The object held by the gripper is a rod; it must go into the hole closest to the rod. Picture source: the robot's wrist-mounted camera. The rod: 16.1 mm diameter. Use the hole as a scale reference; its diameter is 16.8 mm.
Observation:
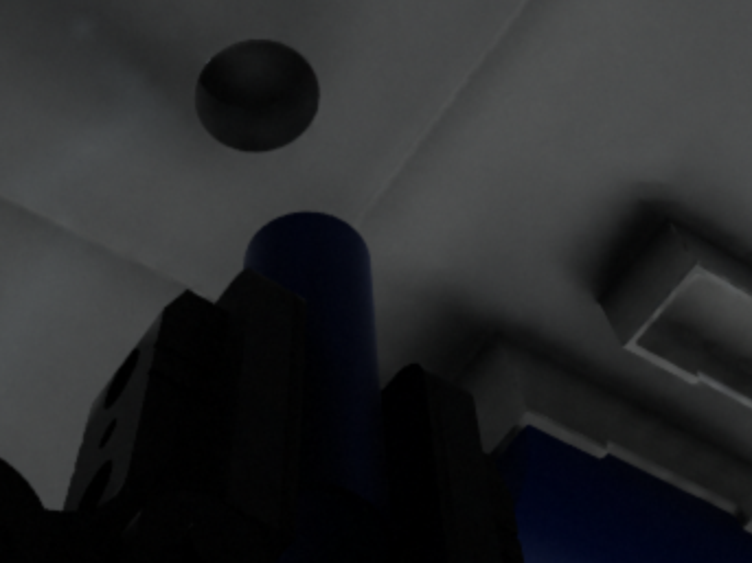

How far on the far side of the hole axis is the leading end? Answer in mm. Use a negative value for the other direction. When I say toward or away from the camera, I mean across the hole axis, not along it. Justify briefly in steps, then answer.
Leading end at [307, 264], hole at [257, 97]
Gap along the axis ≈ 21.3 mm
Pushed straight in, it lands at [292, 182]
Its miss has a component of 89.9 px further from the camera
Scale that way ≈ 6.37 px/mm
Offset = 89.9 / 6.37 = 14.1 mm
Answer: 14.1
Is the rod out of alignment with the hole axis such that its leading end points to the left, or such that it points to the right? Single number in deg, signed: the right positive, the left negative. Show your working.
Leading end at [307, 264]
30 mm back along its center line: [306, 417]
If it were straight, that would be at [335, 417]
The difference has a component of 28.1 px to the left
At about 9.42 px/mm, that's 28.1 / 9.42 = 3.0 mm
Its back end leans asin(3.0 / 30) = 6° that way, so its leading end points to the right
Answer: 6
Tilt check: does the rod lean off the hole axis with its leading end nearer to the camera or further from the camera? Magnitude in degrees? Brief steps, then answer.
If it were straight, the rod would be seen about 33° from end-on
It's seen about 33° from end-on
Its back end leans 33 - 33 = 0°
Answer: 0°
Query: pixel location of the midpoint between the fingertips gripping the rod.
[307, 428]
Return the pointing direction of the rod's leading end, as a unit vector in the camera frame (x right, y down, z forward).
[-0.03, -0.45, 0.89]
